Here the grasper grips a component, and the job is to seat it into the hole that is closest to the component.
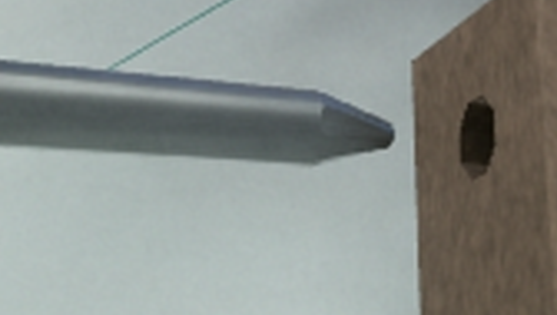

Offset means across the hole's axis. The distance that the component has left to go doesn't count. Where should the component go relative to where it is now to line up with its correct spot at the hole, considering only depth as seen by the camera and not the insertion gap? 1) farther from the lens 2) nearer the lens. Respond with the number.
2
